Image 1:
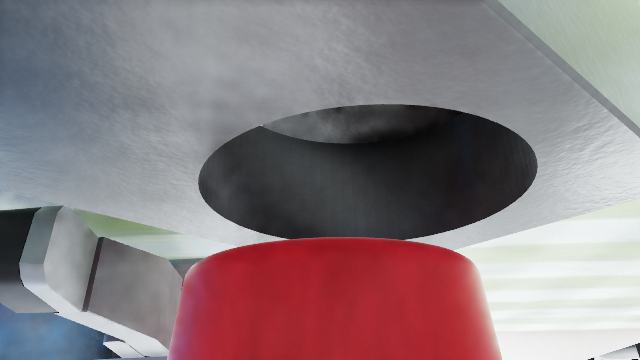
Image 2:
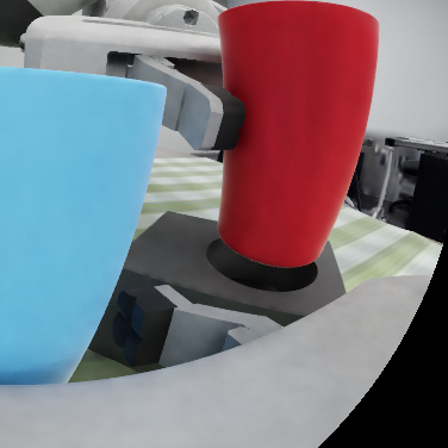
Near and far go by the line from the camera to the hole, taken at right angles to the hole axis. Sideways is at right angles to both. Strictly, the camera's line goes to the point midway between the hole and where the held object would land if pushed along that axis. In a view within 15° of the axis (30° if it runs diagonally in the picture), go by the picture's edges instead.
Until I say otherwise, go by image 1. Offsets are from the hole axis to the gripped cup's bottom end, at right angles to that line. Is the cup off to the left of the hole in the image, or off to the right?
It's off to the left.
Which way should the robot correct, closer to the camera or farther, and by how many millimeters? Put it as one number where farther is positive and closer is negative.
-5.1 mm
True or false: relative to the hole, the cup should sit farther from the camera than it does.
False
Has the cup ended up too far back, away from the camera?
Yes
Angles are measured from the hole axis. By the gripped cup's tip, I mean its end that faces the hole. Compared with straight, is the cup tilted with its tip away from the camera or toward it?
It's tilted with its tip toward the camera.
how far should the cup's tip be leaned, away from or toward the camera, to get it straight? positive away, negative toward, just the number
+3°
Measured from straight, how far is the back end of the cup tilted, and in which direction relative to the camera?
3°, away from the camera
